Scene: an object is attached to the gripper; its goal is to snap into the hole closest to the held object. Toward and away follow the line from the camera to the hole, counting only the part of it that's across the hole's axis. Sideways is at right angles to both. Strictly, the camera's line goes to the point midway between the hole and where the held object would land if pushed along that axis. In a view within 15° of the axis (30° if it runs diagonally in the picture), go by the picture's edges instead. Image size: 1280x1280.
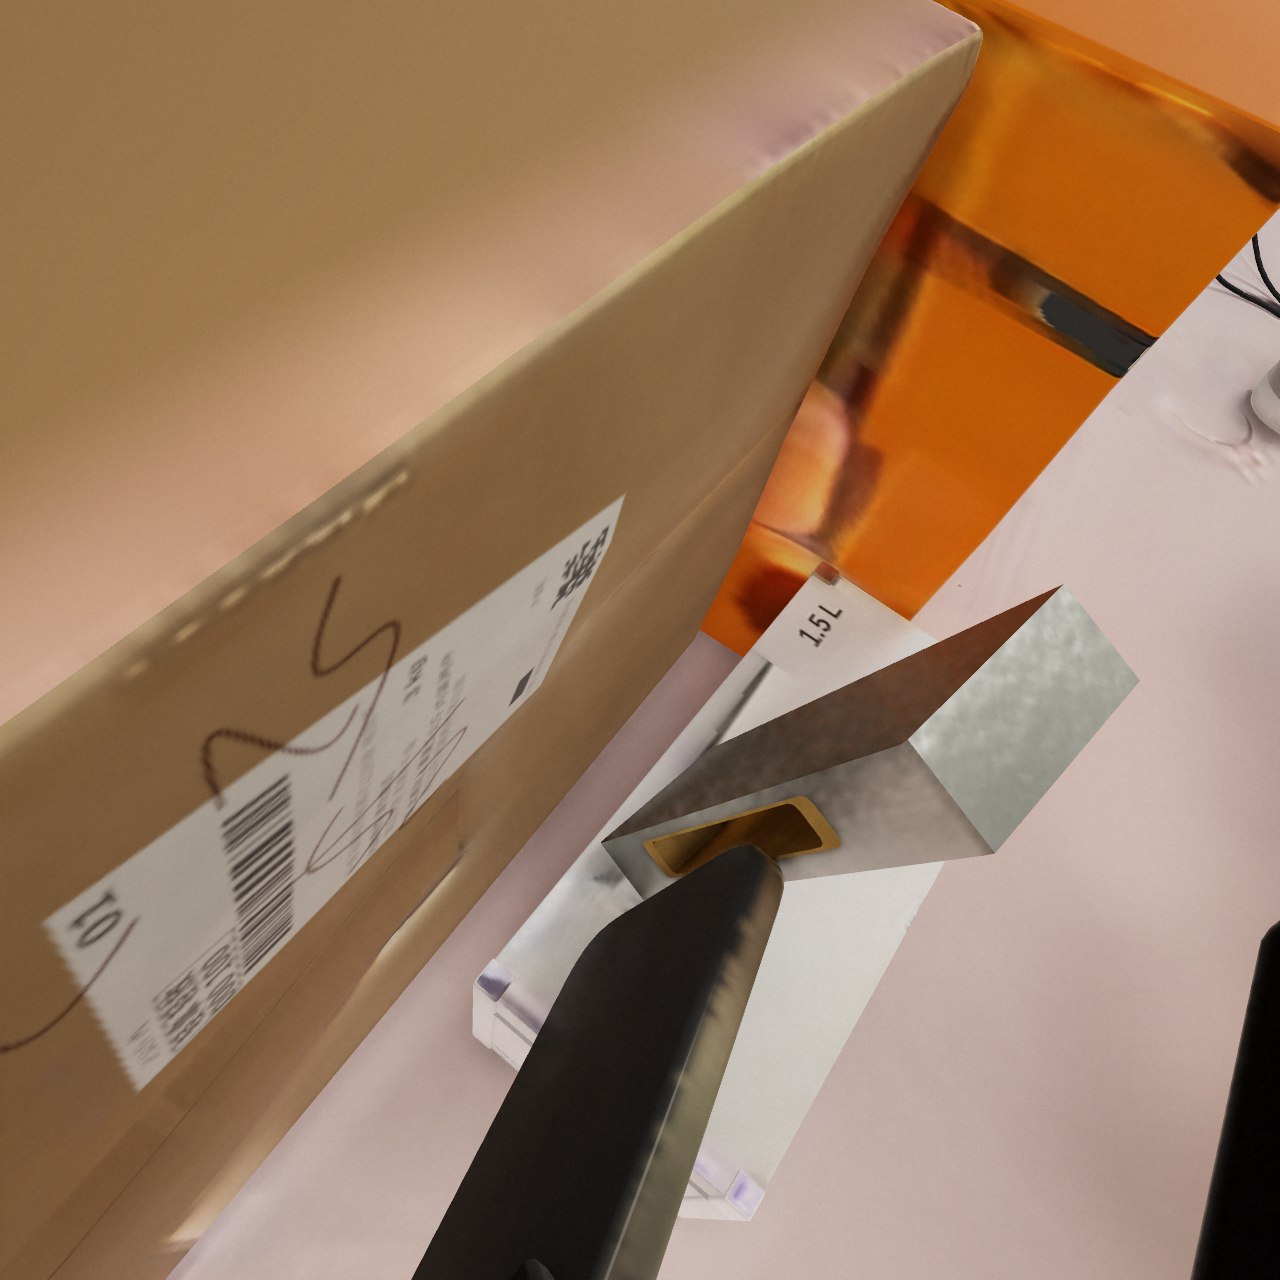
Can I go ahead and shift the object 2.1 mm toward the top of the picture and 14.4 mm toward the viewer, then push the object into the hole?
Not yet. Tilt the object's back end 18 degrees toward the top of the picture and 18 degrees away from the viewer, pivoting on its leading end. Then make that move, and guide it straight in.
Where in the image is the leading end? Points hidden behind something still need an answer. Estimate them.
[683, 894]
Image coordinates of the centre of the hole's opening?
[724, 844]
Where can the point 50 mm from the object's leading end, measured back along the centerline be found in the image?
[601, 1082]
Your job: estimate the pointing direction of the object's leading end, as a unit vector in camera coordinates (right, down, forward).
[0.37, -0.56, 0.74]
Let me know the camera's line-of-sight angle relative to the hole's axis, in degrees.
66 degrees
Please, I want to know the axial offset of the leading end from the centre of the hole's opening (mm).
10.7 mm
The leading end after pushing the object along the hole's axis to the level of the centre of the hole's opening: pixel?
[713, 866]
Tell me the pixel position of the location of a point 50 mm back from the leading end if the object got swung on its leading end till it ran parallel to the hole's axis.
[525, 1043]
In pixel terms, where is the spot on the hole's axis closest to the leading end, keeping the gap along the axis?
[693, 873]
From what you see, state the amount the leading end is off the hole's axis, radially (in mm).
14.5 mm
